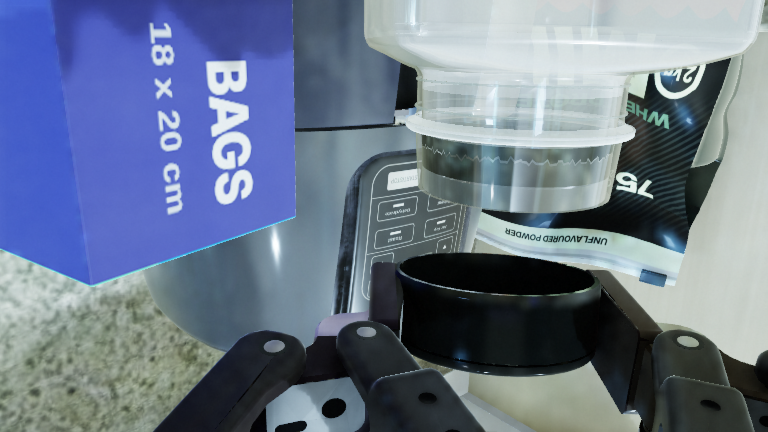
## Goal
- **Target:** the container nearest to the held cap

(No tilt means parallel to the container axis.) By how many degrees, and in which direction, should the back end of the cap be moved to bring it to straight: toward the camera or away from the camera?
9°, away from the camera
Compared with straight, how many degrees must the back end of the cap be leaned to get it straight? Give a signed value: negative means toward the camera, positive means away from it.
+9°
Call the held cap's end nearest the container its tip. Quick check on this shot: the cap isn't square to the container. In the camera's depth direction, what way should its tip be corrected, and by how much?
Toward the camera, 9°
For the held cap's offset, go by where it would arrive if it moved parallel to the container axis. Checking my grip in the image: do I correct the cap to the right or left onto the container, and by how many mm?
Right, 2.6 mm
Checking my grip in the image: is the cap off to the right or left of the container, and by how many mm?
Left, 2.6 mm
